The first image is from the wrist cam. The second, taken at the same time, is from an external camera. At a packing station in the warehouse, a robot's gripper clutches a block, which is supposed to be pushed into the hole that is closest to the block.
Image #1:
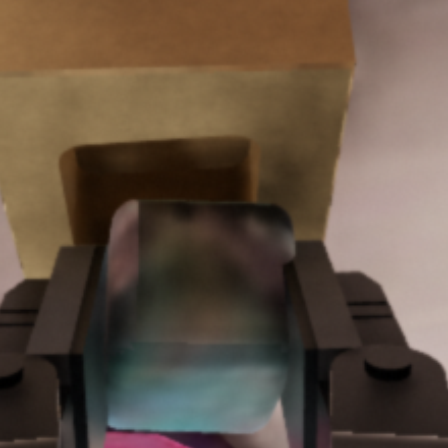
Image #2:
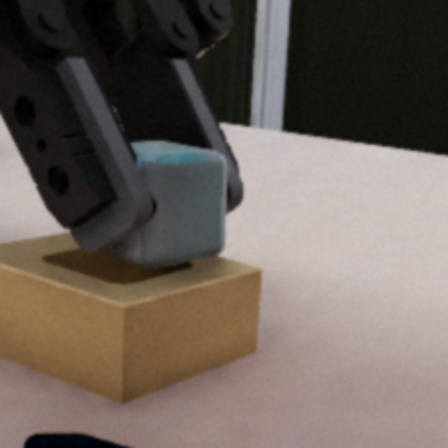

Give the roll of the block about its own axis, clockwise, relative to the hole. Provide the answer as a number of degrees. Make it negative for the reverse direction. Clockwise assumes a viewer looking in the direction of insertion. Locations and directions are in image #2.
9
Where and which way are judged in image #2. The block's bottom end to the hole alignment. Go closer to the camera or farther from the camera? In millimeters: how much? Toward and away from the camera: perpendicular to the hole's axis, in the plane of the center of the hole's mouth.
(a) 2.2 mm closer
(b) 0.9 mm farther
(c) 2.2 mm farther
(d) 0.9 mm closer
c
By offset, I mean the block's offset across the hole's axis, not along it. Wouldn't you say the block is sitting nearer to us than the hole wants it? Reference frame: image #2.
Yes
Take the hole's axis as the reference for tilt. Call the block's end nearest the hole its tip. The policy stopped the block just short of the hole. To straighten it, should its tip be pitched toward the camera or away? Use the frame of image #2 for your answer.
Its tip should be pitched away from the camera.
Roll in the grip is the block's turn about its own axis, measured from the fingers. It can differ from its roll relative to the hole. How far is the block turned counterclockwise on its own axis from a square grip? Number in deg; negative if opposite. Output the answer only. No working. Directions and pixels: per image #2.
-9
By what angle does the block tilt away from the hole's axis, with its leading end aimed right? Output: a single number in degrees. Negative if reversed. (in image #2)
2
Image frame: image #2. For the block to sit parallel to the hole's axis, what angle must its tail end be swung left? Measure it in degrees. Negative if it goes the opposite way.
-2
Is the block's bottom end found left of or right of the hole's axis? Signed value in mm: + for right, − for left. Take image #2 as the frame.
8.8
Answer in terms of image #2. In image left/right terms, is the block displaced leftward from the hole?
No
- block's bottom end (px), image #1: (192, 243)
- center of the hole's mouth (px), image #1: (160, 199)
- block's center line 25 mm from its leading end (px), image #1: (195, 395)
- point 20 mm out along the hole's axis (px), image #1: (161, 321)
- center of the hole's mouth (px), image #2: (118, 261)
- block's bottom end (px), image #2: (156, 254)
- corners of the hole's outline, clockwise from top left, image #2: (29, 256), (115, 240), (203, 266), (121, 286)
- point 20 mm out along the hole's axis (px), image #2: (119, 179)
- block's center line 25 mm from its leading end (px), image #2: (155, 149)
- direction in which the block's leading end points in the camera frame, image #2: [-0.07, 0.94, 0.34]
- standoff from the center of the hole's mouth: 2.9 mm
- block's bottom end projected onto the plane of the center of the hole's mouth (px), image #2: (155, 266)
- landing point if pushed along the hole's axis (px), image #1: (192, 227)
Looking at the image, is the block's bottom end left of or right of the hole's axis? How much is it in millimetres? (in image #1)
right, 4.6 mm
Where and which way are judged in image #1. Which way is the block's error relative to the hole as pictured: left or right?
Right
